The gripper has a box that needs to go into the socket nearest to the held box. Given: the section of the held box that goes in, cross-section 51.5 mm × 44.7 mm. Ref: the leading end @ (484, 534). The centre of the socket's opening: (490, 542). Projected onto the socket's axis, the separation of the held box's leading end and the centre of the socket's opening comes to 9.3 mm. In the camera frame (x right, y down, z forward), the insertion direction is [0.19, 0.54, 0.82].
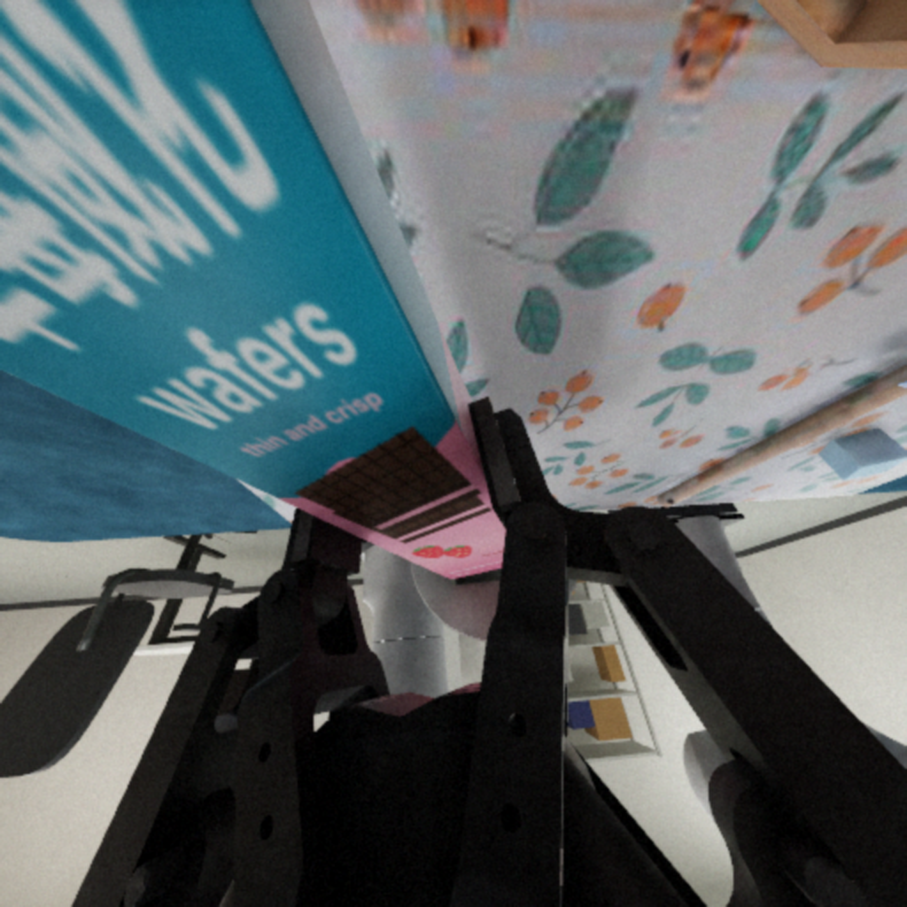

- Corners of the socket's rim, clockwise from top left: (448, 513), (524, 504), (539, 576), (451, 585)
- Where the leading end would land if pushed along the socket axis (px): (485, 538)
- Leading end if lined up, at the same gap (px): (488, 538)
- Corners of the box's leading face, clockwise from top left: (443, 512), (515, 491), (535, 561), (451, 580)
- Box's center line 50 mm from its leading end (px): (459, 505)
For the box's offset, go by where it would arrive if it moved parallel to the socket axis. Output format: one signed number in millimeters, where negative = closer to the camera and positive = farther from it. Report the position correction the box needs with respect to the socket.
-3
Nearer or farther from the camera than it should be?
farther
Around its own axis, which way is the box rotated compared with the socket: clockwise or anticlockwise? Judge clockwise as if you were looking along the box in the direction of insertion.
Anticlockwise
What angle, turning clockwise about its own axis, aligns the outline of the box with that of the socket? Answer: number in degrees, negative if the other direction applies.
4.6
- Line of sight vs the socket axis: 16.5°
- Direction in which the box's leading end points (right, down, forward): [0.34, 0.51, 0.79]
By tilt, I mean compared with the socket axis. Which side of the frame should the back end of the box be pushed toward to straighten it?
Right
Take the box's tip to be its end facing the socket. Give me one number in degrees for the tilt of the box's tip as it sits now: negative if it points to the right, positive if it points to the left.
-9.1°
